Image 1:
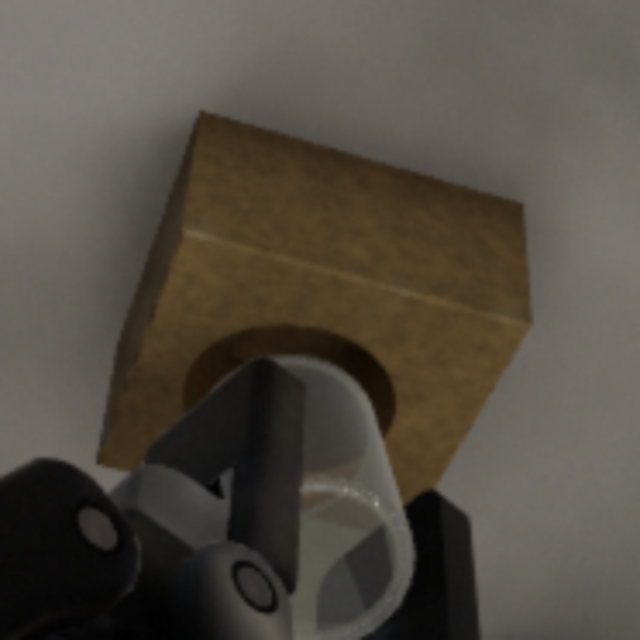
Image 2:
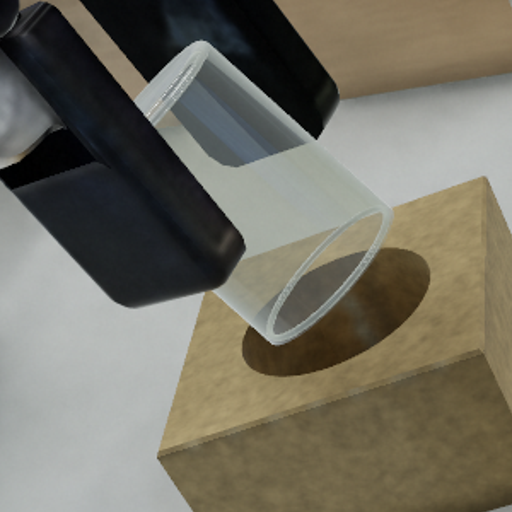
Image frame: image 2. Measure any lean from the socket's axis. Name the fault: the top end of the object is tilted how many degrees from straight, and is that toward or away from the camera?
10.2 degrees away from the camera
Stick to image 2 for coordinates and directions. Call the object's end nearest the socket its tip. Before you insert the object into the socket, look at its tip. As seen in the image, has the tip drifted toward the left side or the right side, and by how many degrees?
The right side, 19.8 degrees
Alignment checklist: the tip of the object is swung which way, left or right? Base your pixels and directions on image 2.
right
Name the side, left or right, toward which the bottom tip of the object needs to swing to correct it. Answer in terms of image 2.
left
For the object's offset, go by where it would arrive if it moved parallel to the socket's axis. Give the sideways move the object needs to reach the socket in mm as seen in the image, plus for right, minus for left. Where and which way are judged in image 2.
-1.6 mm
